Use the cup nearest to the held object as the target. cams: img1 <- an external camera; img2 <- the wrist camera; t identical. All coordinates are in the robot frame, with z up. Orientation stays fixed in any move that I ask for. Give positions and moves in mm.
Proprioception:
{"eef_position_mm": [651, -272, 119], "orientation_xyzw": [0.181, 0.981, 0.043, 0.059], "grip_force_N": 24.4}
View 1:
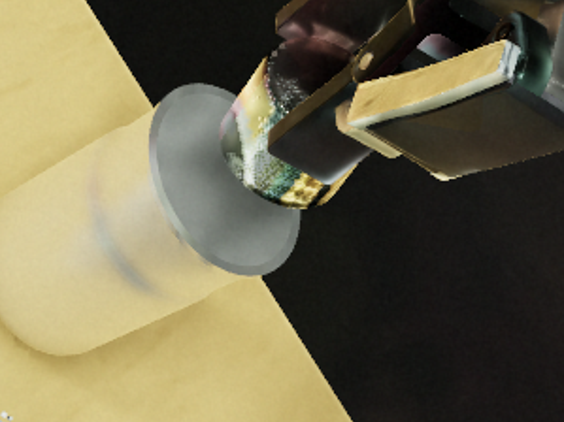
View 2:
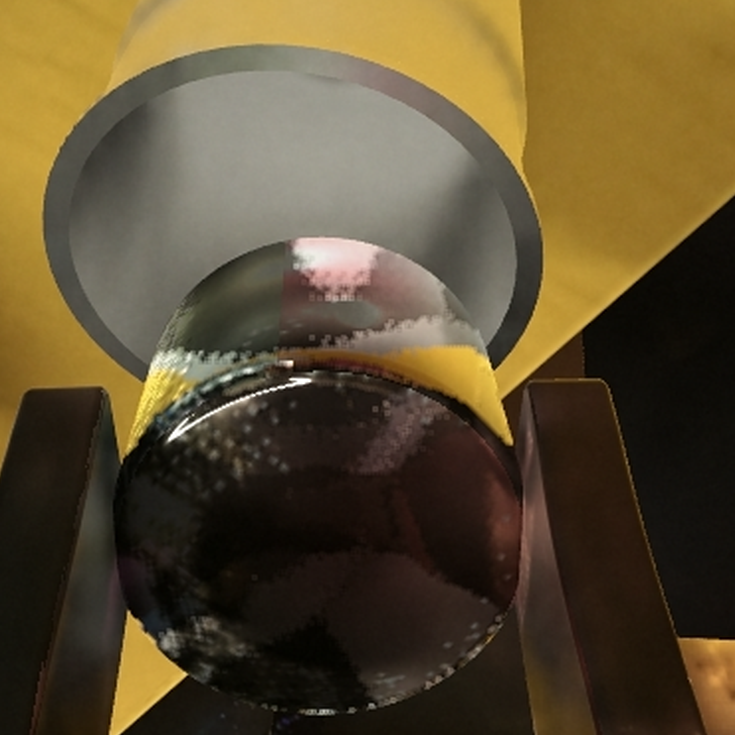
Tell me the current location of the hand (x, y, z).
[651, -272, 119]
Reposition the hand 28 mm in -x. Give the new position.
[623, -272, 119]
